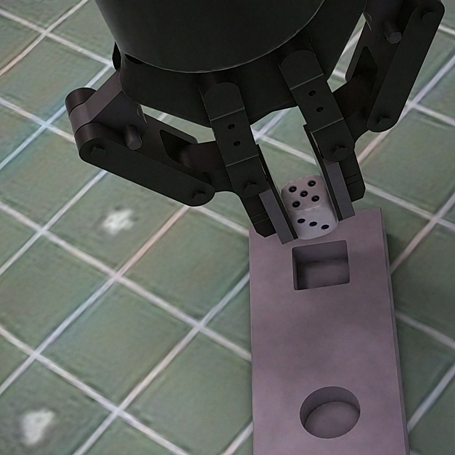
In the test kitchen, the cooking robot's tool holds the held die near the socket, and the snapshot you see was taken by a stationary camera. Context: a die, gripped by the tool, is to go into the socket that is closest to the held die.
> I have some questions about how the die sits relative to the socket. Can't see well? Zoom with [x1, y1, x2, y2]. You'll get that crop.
[250, 160, 400, 310]
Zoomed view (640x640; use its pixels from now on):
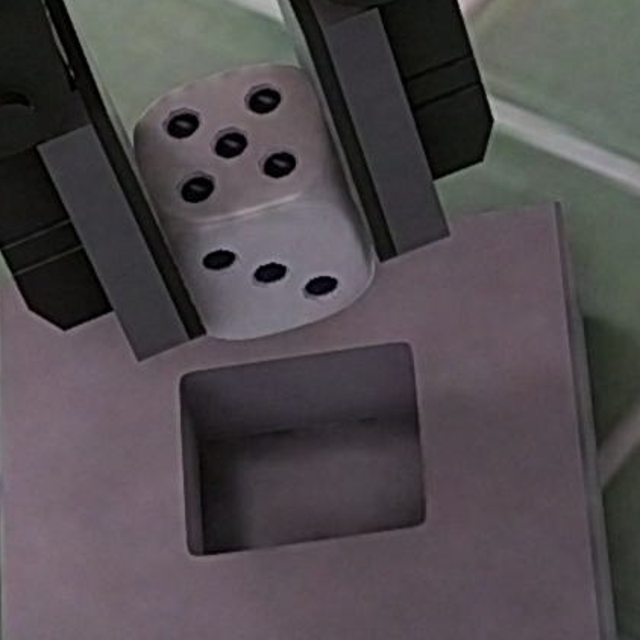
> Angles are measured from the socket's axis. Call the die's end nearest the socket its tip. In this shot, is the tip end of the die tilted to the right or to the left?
It's tilted to the right.
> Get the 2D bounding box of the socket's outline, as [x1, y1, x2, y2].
[178, 339, 427, 558]
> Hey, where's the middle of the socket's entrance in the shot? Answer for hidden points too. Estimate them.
[300, 448]
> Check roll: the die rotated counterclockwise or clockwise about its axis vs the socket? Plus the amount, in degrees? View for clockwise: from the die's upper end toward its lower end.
Counterclockwise, 7°
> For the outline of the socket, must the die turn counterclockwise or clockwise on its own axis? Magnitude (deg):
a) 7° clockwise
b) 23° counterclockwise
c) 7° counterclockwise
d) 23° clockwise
a
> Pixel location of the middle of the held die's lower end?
[277, 259]
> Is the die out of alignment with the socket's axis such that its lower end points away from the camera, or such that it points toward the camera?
Away
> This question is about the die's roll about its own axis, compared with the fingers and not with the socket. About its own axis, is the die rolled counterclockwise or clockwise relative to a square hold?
Clockwise
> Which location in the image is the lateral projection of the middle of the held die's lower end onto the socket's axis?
[260, 295]
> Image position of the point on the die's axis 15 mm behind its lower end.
[237, 159]
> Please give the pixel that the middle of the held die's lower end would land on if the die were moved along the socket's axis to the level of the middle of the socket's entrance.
[316, 412]
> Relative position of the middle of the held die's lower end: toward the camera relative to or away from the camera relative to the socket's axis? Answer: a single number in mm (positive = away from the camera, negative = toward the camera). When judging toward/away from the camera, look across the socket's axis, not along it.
4
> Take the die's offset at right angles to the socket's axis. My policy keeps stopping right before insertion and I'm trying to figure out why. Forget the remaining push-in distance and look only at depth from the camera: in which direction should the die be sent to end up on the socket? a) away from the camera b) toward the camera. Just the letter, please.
b
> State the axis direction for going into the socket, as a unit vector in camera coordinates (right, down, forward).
[0.21, 0.64, 0.74]
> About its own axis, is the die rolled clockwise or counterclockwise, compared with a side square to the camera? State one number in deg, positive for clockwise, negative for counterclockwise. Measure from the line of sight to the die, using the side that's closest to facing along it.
7
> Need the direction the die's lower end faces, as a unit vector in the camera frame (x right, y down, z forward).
[0.29, 0.58, 0.76]
